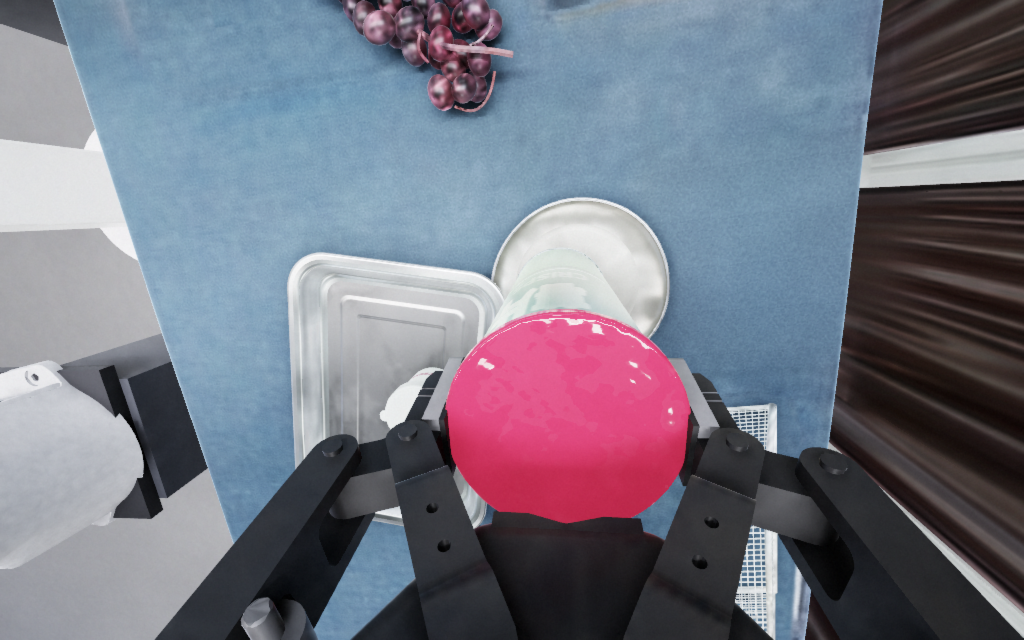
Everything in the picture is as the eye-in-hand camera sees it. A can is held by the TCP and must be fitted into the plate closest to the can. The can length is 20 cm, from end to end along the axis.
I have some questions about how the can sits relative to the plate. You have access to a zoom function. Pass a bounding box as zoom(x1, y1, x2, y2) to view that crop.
zoom(410, 60, 780, 430)
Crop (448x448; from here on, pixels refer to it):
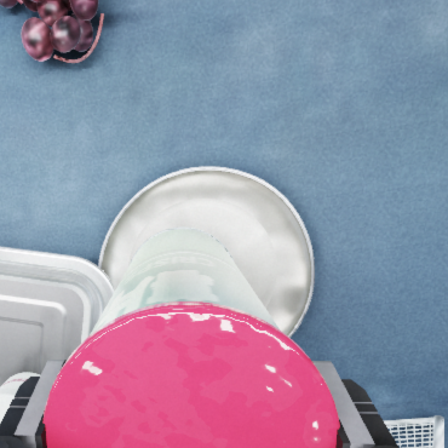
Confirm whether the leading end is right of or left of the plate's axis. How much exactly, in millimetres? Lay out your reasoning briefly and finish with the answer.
Leading end at (181, 282), plate at (204, 278)
Gap along the axis ≈ 9.4 mm
Pushed straight in, it lands at (181, 279)
Its miss has a component of 22.7 px left
Scale that way ≈ 1.57 px/mm
Offset = 22.7 / 1.57 = 14.5 mm
Answer: Left, 14.5 mm
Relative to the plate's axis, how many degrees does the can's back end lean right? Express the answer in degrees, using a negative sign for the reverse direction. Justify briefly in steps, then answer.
Leading end at (181, 282)
50 mm back along its center line: (182, 301)
If it were straight, that would be at (181, 301)
The difference has a component of 0.4 px right
At about 1.91 px/mm, that's 0.4 / 1.91 = 0.2 mm
Its back end leans asin(0.2 / 50) = 0° that way
Answer: 0
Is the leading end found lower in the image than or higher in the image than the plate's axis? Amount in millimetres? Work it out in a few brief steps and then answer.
Leading end at (181, 282), plate at (204, 278)
Gap along the axis ≈ 9.4 mm
Pushed straight in, it lands at (181, 279)
Its miss has a component of 1.1 px down in the image
Scale that way ≈ 1.53 px/mm
Offset = 1.1 / 1.53 = 0.7 mm
Answer: Lower, 0.7 mm
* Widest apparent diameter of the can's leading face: 111 px
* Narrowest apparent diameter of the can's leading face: 107 px
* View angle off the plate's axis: 11°
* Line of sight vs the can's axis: 11°
